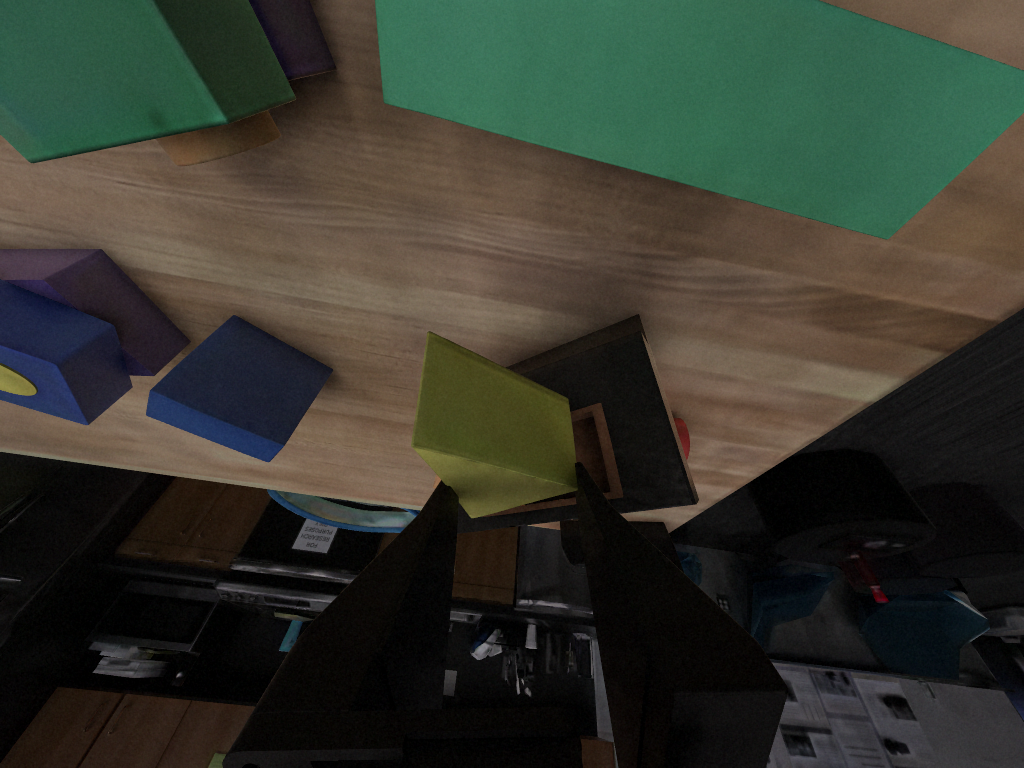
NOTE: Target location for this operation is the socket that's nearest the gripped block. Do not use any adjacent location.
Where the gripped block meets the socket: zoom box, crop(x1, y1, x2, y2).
crop(260, 210, 650, 600)
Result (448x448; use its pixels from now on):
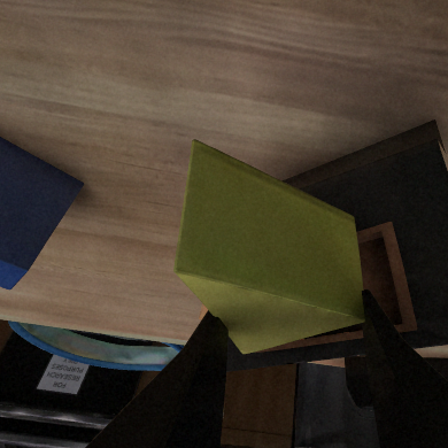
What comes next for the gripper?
Swing the gripped block's back end 10° down in the image and 19° toward the camera, pivoting on its leading end. Roll it 3° clockwise, as seen from its back end. Shift the gripped block 3 mm away from the camera. Then push it straight in.
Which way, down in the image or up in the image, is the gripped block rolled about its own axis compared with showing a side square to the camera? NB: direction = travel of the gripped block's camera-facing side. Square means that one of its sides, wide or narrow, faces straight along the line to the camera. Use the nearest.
Up
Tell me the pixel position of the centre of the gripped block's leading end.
x=296, y=291
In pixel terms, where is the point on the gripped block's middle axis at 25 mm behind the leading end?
x=248, y=279
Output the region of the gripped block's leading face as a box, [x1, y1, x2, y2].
[244, 217, 371, 355]
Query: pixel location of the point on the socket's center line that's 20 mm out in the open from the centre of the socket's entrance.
x=298, y=291
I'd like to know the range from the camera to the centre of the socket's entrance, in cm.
19.2 cm
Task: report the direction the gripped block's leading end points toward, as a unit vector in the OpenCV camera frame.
[0.75, 0.33, 0.57]
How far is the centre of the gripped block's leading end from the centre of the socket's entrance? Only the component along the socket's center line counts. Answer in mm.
28 mm
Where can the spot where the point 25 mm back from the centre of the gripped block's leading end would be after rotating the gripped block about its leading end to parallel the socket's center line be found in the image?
x=262, y=290
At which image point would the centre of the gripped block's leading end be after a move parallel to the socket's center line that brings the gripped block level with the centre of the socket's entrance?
x=325, y=291
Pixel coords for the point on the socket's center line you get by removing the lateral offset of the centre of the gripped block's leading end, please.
x=289, y=290
